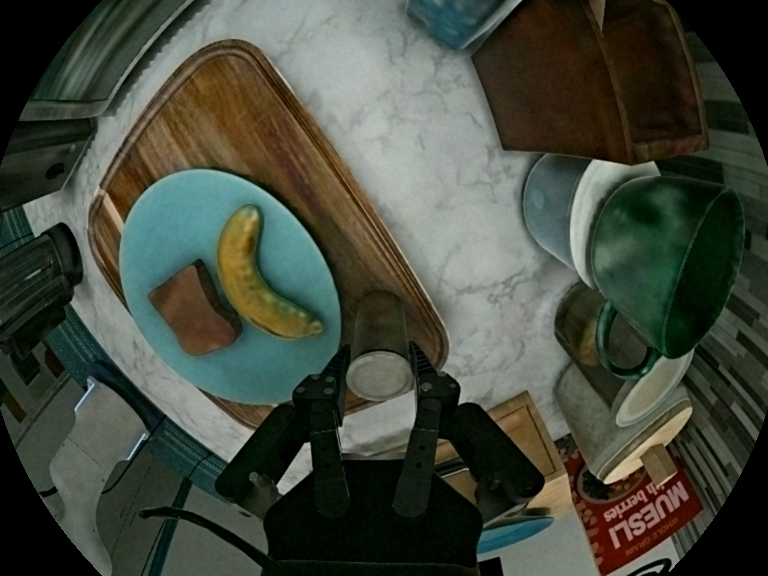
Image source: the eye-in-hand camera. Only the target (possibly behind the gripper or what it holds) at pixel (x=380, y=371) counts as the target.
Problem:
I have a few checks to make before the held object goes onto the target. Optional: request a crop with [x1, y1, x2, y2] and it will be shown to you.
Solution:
[300, 310, 410, 420]
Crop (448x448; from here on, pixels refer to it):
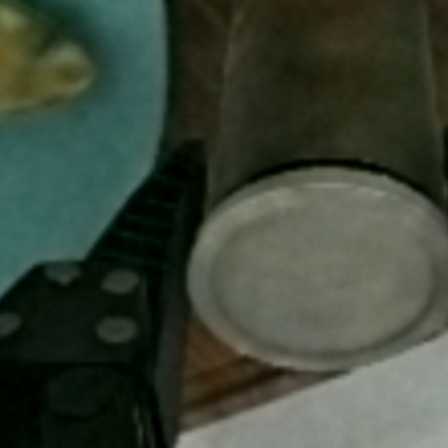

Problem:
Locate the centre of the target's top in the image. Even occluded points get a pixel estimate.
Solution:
[328, 250]

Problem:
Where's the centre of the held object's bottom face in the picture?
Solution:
[325, 265]

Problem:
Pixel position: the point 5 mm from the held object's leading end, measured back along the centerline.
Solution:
[324, 288]

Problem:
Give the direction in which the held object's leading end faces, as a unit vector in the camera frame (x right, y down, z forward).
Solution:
[-0.01, -0.47, 0.88]

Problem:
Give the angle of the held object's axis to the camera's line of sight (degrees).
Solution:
46

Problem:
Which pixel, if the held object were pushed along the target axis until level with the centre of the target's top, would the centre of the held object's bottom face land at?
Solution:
[325, 253]

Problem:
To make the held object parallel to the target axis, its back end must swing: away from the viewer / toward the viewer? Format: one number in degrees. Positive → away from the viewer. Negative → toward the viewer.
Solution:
-2

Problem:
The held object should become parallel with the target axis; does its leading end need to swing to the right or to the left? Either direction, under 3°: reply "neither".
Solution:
neither

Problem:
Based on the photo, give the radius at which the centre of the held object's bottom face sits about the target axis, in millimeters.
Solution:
1
